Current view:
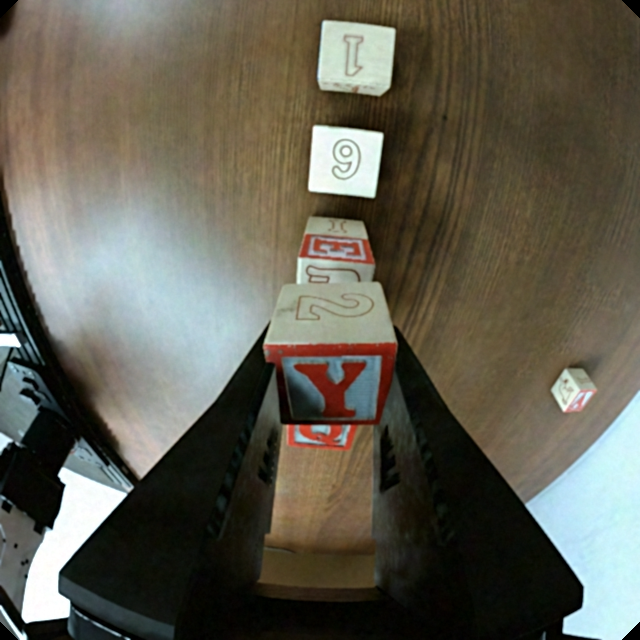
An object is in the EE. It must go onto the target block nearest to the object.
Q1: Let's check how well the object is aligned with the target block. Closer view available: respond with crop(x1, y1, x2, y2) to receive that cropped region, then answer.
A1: crop(250, 180, 490, 420)
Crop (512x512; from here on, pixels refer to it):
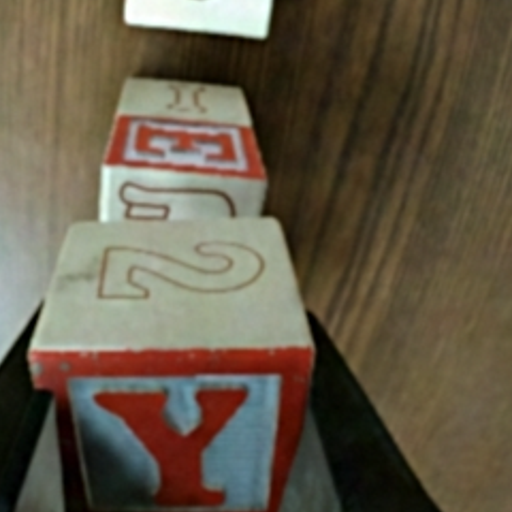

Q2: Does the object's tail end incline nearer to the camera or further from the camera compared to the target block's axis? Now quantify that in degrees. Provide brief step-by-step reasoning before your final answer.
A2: If it were straight, the object would be seen about 35° from end-on
It's seen about 34° from end-on
Its tail end leans 35 - 34 = 1° nearer to the camera, so its leading end points further from the camera
Final answer: nearer, 1°

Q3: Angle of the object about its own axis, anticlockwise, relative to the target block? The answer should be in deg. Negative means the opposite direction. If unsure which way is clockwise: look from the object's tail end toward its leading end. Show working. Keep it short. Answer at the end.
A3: Across its leading end, its midline runs from [78, 307] to [274, 304]
Matched to the target block, that would run from [78, 297] to [273, 314]
So it's rolled about 7° anticlockwise
Final answer: 7

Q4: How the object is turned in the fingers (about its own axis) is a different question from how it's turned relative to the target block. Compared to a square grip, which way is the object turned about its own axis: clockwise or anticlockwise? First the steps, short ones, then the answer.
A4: Across its leading end, its midline runs from [78, 307] to [274, 304]
Square in the fingers, that would run from [78, 300] to [273, 311]
So it's rolled about 5° anticlockwise
Final answer: anticlockwise

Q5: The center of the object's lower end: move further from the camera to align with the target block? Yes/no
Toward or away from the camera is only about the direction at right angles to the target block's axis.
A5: yes

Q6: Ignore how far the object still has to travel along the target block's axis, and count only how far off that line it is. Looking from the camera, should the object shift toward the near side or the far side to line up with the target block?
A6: Far side
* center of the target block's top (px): [177, 245]
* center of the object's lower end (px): [176, 305]
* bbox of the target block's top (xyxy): [96, 164, 268, 317]
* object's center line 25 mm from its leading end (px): [174, 420]
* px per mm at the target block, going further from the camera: 4.7
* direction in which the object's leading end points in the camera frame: [0.04, -0.55, 0.84]
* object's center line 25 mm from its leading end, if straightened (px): [173, 423]
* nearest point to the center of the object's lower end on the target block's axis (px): [175, 322]
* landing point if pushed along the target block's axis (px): [177, 230]
